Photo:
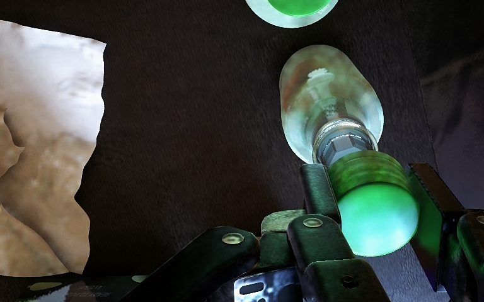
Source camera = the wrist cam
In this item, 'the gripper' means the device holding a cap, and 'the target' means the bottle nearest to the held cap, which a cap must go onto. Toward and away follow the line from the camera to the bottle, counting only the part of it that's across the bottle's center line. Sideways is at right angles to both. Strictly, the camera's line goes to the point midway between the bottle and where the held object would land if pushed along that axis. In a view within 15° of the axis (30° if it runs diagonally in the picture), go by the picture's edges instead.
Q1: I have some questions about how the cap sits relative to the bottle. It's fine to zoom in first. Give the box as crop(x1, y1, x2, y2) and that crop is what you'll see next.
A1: crop(260, 100, 450, 290)
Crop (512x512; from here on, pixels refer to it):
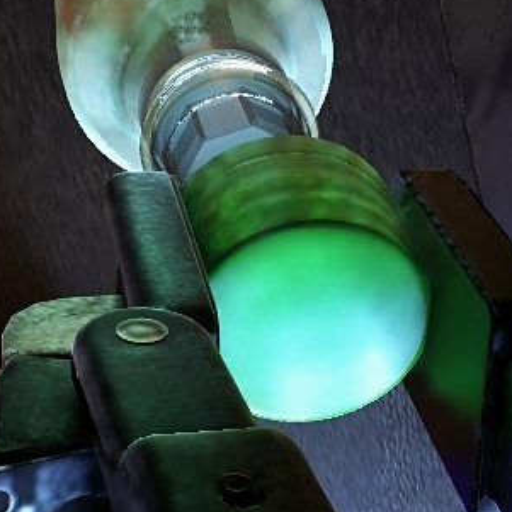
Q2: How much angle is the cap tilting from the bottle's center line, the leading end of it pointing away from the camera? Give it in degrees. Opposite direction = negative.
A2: -10
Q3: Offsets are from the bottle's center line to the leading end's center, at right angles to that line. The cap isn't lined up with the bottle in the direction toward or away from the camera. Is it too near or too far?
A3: Too near
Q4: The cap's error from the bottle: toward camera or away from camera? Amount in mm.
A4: Toward camera, 7 mm.
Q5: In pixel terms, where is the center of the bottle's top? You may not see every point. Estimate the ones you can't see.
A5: (246, 189)
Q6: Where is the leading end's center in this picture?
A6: (277, 234)
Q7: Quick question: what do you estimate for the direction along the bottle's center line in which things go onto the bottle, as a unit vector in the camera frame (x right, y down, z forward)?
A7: [0.05, -0.32, 0.95]
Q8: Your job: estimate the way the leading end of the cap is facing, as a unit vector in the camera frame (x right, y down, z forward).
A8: [0.02, -0.48, 0.88]
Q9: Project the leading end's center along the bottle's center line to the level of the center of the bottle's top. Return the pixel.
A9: (239, 140)
